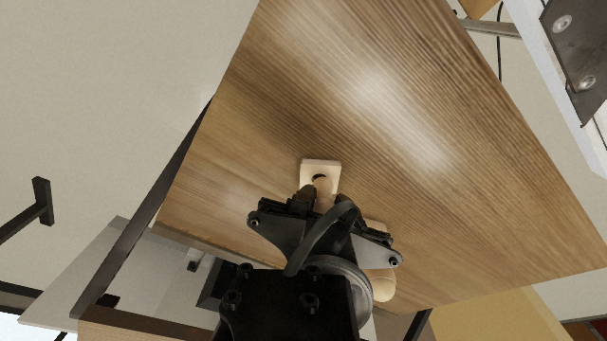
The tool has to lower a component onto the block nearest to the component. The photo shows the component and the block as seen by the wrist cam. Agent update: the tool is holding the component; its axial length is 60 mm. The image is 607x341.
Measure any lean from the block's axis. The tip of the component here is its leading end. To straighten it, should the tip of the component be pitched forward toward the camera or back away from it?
The tip should be pitched forward toward the camera.

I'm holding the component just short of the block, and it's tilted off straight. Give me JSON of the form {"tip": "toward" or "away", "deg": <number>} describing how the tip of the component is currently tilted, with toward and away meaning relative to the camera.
{"tip": "away", "deg": 24}
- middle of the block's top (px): [319, 179]
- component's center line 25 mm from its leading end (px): [322, 195]
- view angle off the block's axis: 42°
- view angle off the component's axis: 20°
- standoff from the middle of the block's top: 0.97 cm
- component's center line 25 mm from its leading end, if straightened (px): [323, 204]
